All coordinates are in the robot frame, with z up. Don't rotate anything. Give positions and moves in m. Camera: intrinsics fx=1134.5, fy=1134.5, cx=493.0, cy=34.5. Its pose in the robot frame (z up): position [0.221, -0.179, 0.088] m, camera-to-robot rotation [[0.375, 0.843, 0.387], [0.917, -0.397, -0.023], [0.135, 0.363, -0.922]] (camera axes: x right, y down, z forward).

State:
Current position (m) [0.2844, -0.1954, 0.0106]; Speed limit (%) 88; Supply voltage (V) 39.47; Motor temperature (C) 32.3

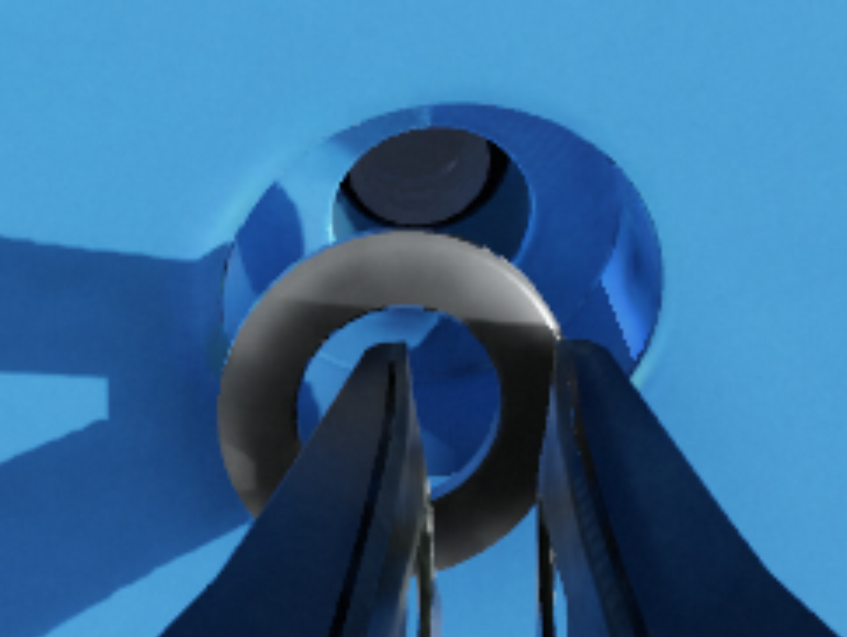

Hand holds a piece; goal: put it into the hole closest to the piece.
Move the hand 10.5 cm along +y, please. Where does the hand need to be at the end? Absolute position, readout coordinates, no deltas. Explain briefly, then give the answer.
Now at [0.2844, -0.1954, 0.0106]
Move by [0.0000, 0.1050, 0.0000]
x: 0.2844 + 0.0000 = 0.2844
y: -0.1954 + 0.1050 = -0.0904
z: 0.0106 + 0.0000 = 0.0106
So: [0.2844, -0.0904, 0.0106]
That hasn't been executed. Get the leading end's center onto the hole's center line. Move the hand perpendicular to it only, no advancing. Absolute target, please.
[0.2826, -0.1892, 0.0106]
